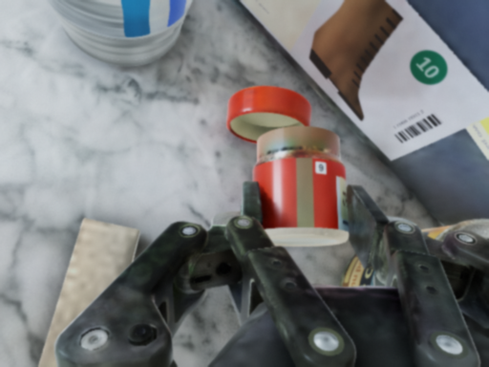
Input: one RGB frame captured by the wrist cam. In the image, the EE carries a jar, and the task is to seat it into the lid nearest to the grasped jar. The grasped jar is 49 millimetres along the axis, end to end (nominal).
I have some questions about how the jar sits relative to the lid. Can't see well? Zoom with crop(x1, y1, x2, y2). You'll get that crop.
crop(120, 0, 410, 290)
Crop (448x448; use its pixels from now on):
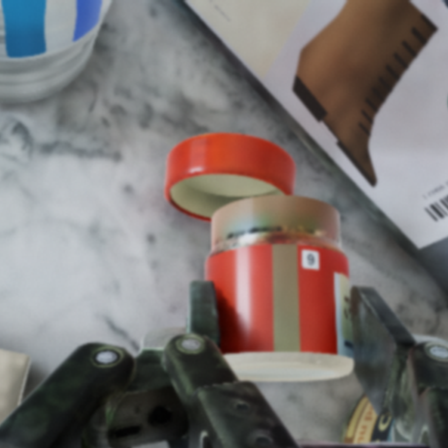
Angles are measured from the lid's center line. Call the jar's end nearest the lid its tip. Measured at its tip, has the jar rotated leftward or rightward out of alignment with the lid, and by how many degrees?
Leftward, 4°
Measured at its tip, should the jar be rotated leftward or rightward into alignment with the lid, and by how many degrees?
Rightward, 4°
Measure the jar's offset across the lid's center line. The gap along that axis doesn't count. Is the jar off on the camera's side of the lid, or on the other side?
the camera's side
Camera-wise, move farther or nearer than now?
Farther
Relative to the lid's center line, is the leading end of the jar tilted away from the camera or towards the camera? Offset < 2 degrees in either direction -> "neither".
neither
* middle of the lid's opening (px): (228, 201)
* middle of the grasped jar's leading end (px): (274, 220)
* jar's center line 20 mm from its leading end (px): (275, 280)
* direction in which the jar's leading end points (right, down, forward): [0.02, -0.97, 0.25]
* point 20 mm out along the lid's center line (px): (223, 257)
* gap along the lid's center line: 8 mm
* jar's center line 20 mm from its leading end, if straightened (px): (270, 280)
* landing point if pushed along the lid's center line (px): (275, 196)
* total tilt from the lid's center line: 4 degrees
